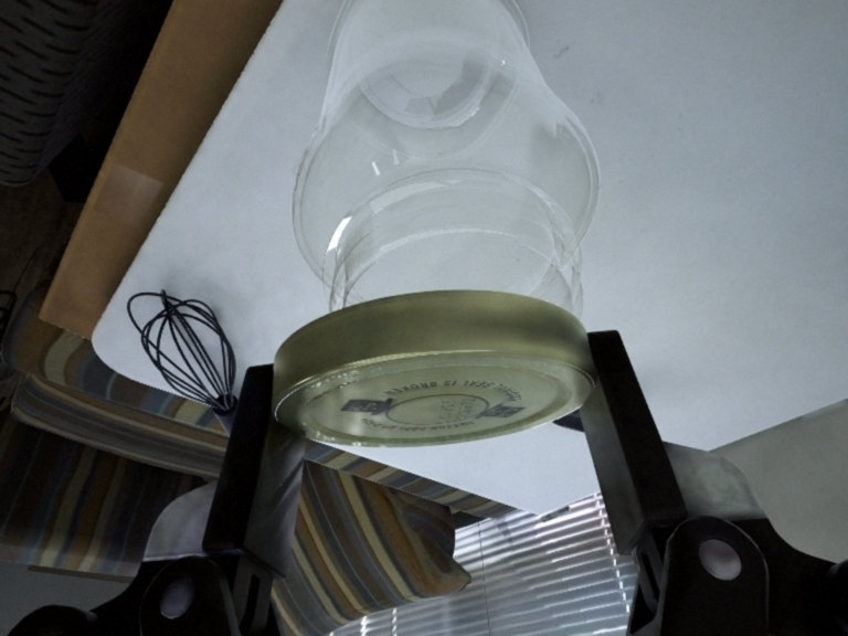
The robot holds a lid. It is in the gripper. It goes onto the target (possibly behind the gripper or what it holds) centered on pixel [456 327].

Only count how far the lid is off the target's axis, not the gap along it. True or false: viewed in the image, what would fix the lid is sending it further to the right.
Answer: True

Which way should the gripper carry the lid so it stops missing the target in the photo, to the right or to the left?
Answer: It should carry it to the right.

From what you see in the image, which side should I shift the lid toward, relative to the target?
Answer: The right

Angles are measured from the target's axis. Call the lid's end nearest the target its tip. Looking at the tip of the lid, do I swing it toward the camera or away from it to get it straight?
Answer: Away

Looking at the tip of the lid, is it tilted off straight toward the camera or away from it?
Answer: Toward

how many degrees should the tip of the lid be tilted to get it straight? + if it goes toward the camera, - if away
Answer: -15°
